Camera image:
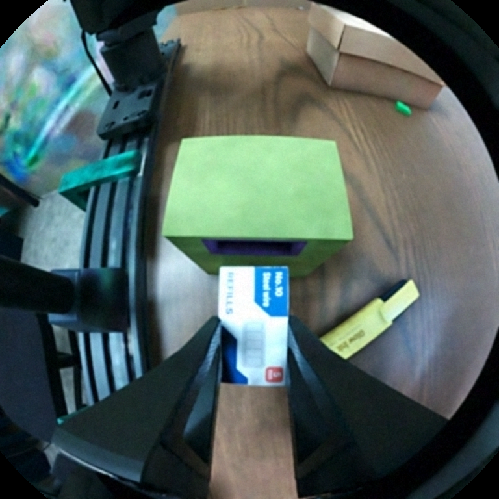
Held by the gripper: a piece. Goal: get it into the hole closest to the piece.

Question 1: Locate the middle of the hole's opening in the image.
(254, 248)
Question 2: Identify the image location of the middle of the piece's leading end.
(254, 269)
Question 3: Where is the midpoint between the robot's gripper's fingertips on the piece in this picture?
(253, 326)
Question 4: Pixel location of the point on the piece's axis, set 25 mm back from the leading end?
(254, 323)
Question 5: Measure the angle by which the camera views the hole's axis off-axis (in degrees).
73
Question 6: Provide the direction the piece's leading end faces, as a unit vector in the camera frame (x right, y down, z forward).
[0.02, -0.97, 0.23]
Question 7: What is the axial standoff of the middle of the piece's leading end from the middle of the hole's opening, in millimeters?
6
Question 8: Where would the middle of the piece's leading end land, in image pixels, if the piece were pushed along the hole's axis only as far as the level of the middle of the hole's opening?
(255, 256)
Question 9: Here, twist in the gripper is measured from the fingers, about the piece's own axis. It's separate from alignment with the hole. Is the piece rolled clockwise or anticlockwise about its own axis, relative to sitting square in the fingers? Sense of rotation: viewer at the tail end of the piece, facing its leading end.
anticlockwise
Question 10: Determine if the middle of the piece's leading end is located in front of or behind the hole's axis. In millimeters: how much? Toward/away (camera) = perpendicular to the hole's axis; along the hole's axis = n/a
13 mm behind
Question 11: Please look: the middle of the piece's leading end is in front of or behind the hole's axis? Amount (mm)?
13 mm behind
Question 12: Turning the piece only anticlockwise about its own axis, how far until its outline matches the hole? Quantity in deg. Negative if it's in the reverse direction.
-5
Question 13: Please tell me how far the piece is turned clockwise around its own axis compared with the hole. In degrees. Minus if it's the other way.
-5
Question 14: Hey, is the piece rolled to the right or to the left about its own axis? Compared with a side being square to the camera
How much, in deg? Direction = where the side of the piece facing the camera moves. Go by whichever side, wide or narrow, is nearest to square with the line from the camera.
5° left
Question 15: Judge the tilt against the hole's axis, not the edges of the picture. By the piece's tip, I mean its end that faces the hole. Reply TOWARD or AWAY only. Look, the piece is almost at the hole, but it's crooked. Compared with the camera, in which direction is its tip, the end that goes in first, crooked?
TOWARD
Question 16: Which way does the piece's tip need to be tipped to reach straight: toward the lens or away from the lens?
Away from the lens, by 3°.
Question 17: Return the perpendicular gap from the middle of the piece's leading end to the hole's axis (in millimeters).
13
